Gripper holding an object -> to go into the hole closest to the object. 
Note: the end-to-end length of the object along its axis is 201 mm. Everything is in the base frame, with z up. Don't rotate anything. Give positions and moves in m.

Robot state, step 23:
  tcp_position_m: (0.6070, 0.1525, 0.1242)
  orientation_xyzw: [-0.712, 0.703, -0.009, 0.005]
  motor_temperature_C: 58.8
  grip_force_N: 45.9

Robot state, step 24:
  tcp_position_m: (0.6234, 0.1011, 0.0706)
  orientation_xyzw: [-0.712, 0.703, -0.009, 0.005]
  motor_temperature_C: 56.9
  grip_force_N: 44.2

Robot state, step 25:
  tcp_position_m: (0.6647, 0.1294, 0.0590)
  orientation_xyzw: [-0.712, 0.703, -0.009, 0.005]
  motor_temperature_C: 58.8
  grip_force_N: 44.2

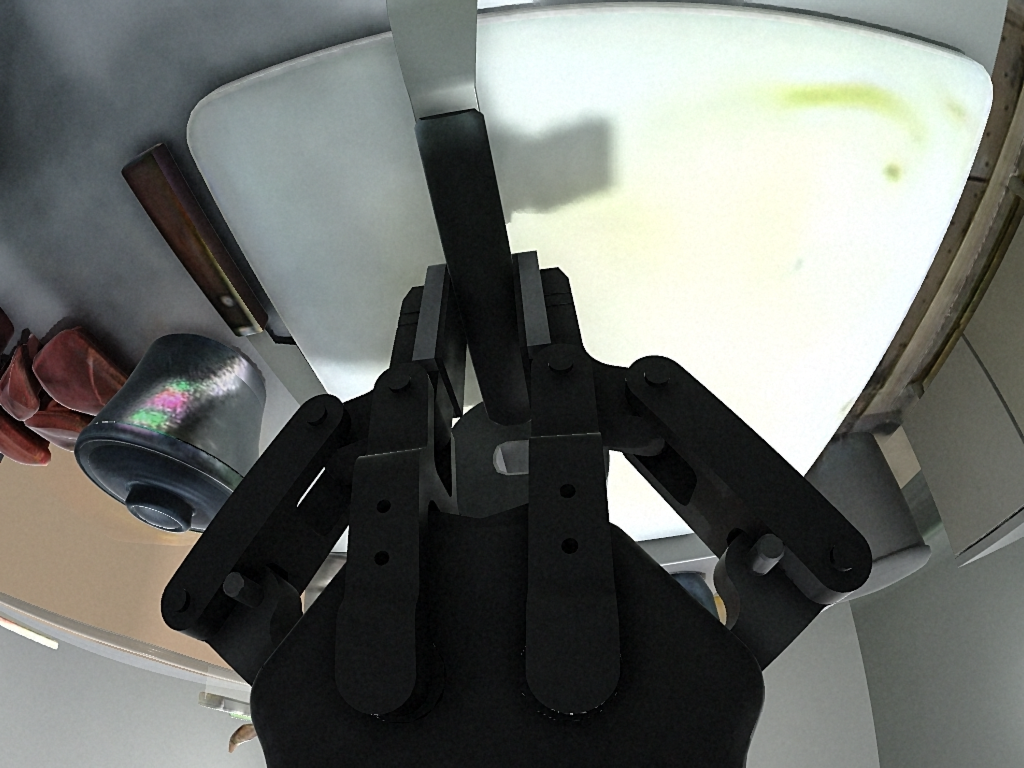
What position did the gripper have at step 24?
(0.6234, 0.1011, 0.0706)
